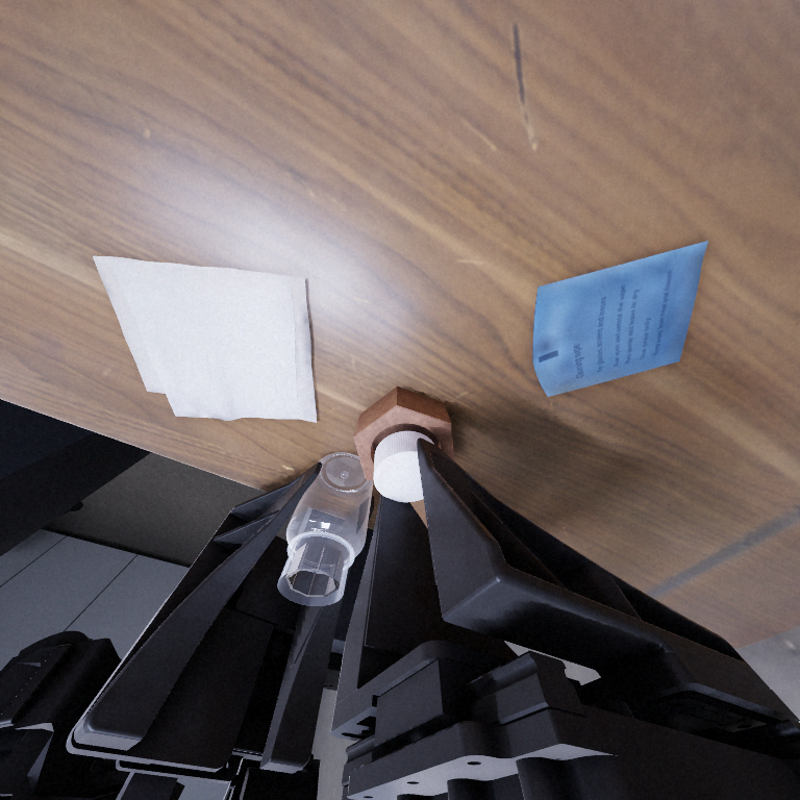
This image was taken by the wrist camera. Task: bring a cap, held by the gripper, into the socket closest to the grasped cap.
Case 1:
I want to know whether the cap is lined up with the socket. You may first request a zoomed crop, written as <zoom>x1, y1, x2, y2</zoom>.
<zoom>340, 390, 460, 510</zoom>
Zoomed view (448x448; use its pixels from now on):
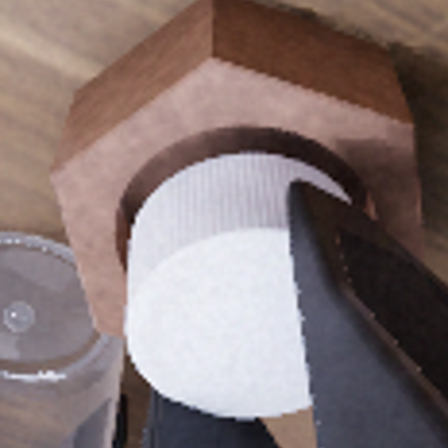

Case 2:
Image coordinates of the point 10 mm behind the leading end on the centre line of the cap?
(251, 292)

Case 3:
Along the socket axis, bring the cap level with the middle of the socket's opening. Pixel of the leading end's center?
(245, 236)

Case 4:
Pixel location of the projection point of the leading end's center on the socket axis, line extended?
(245, 247)

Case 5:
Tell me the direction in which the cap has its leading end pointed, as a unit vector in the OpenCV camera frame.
[-0.05, -0.47, 0.88]

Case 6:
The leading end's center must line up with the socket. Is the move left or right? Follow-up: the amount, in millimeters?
0 mm

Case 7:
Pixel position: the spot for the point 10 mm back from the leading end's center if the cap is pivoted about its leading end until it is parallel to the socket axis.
(247, 290)

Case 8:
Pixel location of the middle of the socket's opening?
(245, 237)

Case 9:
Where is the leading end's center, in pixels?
(246, 247)

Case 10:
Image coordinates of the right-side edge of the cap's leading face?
(360, 240)

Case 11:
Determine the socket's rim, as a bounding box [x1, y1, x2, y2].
[114, 126, 376, 334]

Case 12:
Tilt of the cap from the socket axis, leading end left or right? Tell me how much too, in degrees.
3° left

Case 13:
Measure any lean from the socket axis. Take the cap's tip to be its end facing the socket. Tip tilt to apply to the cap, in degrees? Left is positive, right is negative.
-3°

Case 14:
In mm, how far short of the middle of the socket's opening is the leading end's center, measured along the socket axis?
3 mm

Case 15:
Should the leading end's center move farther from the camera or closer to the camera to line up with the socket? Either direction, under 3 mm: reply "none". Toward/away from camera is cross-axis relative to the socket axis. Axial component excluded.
none
